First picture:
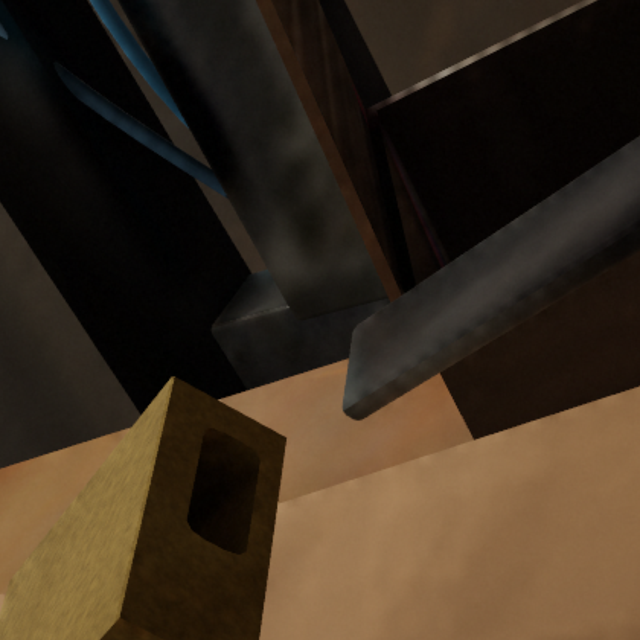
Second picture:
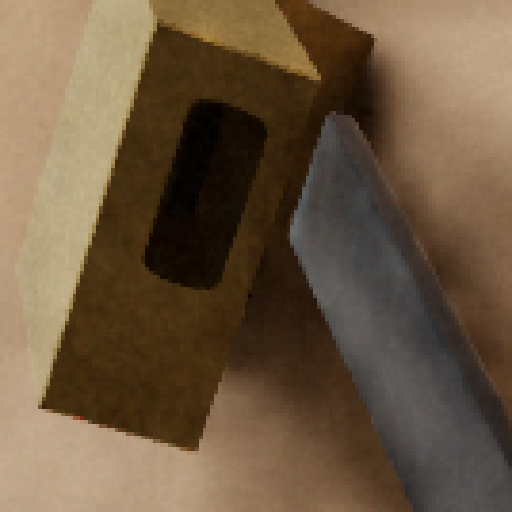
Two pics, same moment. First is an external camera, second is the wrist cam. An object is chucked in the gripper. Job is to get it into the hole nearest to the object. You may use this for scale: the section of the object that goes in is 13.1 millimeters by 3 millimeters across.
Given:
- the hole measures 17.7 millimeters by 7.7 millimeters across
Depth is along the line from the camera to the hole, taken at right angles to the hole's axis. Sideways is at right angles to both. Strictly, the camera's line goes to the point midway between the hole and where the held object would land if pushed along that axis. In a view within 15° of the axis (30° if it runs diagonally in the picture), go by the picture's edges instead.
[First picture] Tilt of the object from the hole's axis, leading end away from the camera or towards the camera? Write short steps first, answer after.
If it were straight, the object would be seen about 57° from end-on
It's seen about 52° from end-on
Its rear end leans 57 - 52 = 5° towards the camera, so its leading end points away from the camera
Final answer: Away
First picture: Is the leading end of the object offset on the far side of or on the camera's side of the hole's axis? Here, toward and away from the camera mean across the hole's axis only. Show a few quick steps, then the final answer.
The first picture: leading end at (353, 375), hole at (224, 489)
The second picture: leading end at (319, 176), hole at (205, 197)
Let g be the gap along the axis, d the offset away from the first picture's camera, and s the offset to the right in the first picture
s ≈ 2.2 mm
In the first picture it looks 19.1 mm out along the axis: 0.78 g + 0.63 d - 0.01 s = 19.1
In the second picture it looks 10.2 mm across the axis (right is positive): 0.87 d + 0.49 s = 10.2
Solving: g = 16.0 mm, d = 10.5 mm
Final answer: Far side
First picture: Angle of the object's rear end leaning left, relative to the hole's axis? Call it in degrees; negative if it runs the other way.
-12
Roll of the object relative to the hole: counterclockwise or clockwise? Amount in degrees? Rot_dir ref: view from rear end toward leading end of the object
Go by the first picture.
Counterclockwise, 4°
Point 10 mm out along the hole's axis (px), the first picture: (272, 436)
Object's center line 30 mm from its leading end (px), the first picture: (556, 244)
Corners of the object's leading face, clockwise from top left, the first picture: (349, 325), (369, 338), (357, 427), (337, 413)
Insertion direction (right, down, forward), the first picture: [-0.51, 0.61, 0.60]
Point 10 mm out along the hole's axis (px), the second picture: (217, 228)
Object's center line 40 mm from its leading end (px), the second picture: (441, 425)
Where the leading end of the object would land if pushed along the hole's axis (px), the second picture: (293, 127)
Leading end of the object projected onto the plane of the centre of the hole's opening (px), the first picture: (276, 460)
